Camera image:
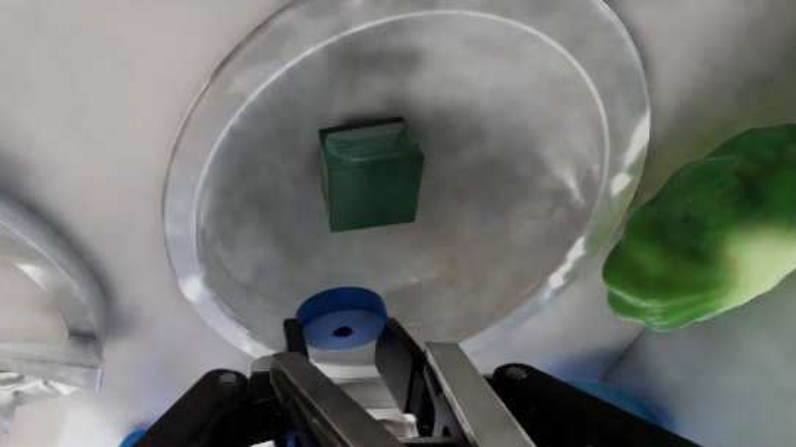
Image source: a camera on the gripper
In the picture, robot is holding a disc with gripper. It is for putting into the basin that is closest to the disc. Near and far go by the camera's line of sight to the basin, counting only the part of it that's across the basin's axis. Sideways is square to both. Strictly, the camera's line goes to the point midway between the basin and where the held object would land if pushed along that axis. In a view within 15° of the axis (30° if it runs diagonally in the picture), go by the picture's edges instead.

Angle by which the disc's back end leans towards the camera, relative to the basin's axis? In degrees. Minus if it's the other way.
-13
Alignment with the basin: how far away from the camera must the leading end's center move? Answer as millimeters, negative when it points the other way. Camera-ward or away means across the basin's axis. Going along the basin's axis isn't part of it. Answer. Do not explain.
-18
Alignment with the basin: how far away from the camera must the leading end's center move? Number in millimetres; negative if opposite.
-18
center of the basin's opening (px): (387, 248)
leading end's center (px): (338, 310)
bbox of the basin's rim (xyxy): [196, 14, 607, 365]
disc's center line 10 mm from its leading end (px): (342, 332)
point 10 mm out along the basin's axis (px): (393, 265)
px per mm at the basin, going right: 2.8
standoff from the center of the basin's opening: 8 mm
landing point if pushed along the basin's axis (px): (336, 296)
